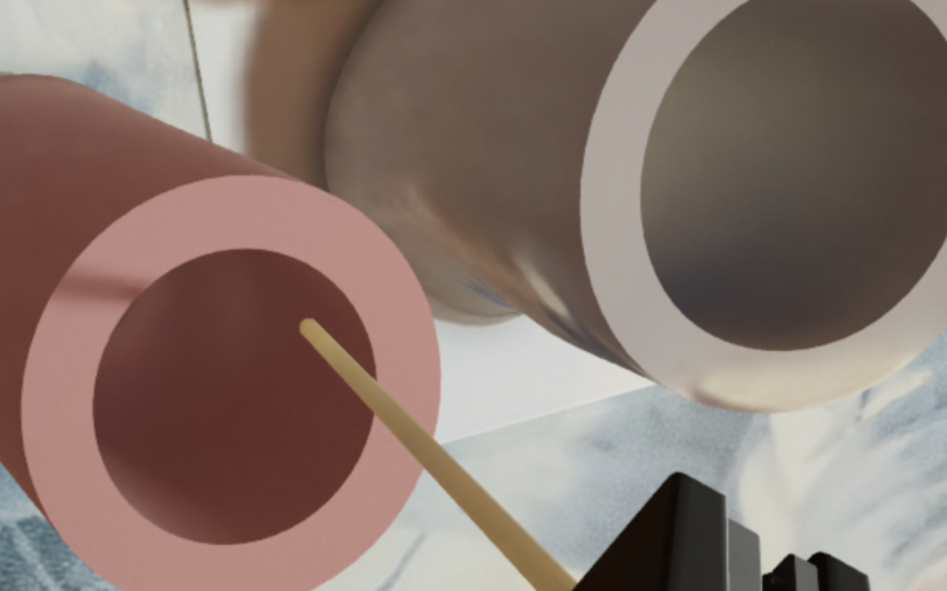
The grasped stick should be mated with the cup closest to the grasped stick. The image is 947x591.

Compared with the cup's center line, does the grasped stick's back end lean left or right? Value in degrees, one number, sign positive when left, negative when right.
12
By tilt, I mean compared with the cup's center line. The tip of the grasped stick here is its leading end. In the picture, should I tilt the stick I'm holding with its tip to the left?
Yes
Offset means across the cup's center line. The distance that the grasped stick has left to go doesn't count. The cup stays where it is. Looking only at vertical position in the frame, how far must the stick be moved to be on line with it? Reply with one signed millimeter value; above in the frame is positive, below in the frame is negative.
-17 mm
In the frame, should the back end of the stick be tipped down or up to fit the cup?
down
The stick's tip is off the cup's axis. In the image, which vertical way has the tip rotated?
Down
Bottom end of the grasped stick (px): (309, 327)
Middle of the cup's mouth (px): (238, 398)
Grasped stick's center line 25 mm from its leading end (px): (327, 346)
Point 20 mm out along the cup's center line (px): (273, 426)
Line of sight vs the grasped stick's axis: 10°
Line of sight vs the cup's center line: 22°
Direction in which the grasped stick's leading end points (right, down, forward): [-0.15, -0.10, 0.98]
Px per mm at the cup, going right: 5.4
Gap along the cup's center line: 22 mm
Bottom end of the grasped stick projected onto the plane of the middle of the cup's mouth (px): (269, 300)
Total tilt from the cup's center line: 13°
